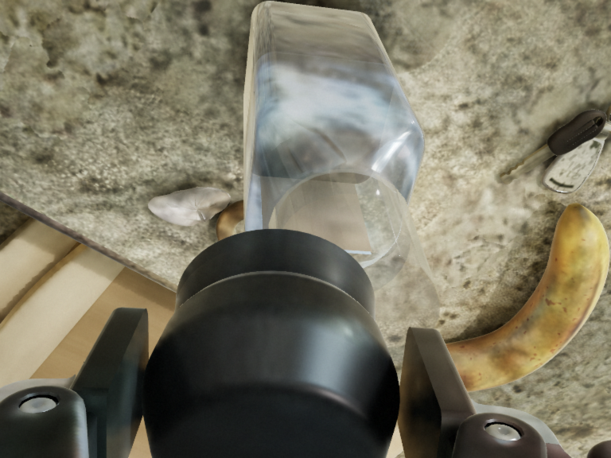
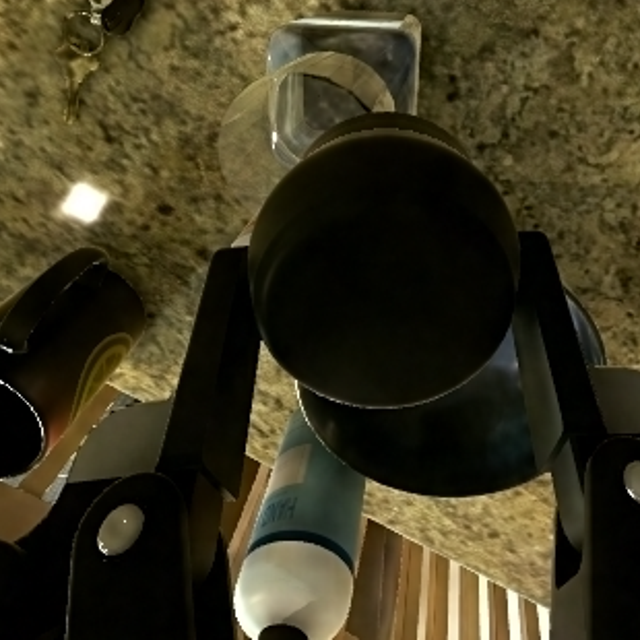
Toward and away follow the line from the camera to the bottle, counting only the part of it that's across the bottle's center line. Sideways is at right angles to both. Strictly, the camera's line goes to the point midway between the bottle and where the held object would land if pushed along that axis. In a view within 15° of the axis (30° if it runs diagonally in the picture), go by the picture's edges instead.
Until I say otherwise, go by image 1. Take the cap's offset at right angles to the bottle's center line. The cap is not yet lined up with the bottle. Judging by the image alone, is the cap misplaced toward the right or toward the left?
Toward the left
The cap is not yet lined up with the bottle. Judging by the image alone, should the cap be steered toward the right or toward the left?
Toward the right
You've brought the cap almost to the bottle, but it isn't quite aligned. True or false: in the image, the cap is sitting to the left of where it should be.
True
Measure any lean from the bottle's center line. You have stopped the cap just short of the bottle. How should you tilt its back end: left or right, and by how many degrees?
Right, 4.2°
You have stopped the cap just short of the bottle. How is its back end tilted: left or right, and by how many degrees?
Left, 4.2°
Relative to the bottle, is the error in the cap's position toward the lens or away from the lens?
Toward the lens
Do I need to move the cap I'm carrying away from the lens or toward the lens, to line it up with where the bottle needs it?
I need to move it away from the lens.
